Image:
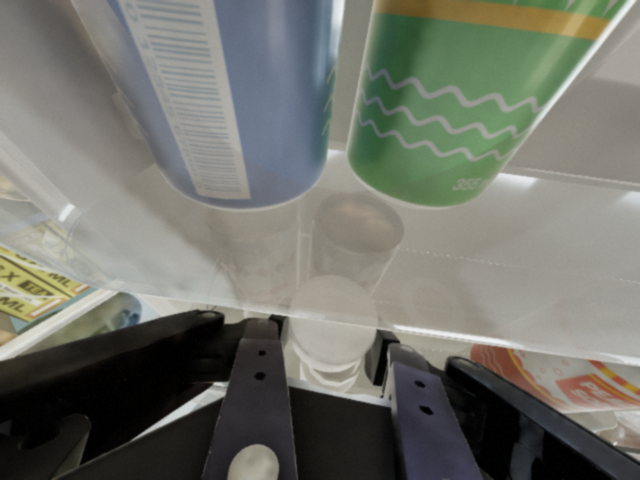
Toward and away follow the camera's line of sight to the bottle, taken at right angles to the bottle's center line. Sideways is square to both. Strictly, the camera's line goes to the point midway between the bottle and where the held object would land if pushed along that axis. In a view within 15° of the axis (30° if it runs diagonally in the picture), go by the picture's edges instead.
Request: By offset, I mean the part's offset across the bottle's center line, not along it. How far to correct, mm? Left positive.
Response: -8.4 mm
